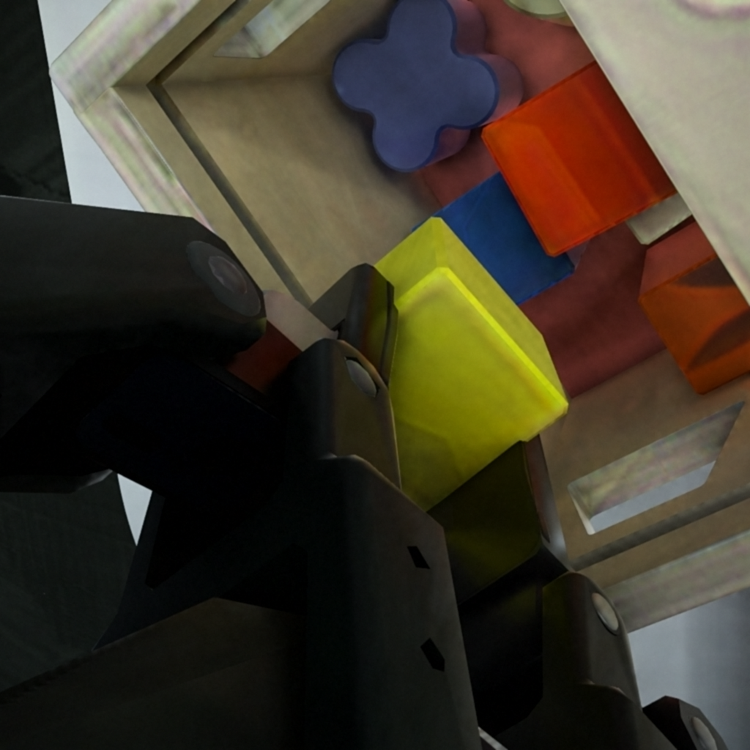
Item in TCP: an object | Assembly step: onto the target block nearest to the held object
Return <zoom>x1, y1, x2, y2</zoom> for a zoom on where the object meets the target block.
<zoom>250, 40, 660, 450</zoom>
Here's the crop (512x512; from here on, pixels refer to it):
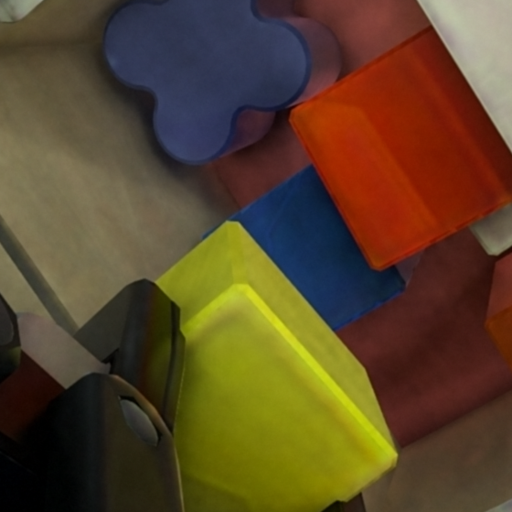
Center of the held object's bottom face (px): (219, 362)
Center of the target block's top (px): (300, 263)
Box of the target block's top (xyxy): [196, 153, 409, 365]
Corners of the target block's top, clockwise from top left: (196, 238), (325, 153), (409, 289), (277, 365)
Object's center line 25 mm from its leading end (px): (224, 441)
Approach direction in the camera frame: [0.31, -0.33, 0.89]
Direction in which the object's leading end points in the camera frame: [0.03, -0.43, 0.90]
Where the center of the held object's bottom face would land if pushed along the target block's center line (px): (300, 274)
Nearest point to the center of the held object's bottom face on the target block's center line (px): (219, 348)
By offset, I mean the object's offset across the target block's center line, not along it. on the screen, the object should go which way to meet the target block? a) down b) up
b
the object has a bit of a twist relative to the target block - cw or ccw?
ccw
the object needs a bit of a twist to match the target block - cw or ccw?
cw
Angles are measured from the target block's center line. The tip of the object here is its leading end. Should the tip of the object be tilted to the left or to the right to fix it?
The tip should be tilted to the right.
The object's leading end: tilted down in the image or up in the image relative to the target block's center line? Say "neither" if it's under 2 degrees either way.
Up
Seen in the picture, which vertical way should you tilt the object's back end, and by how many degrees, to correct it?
Up, 5°
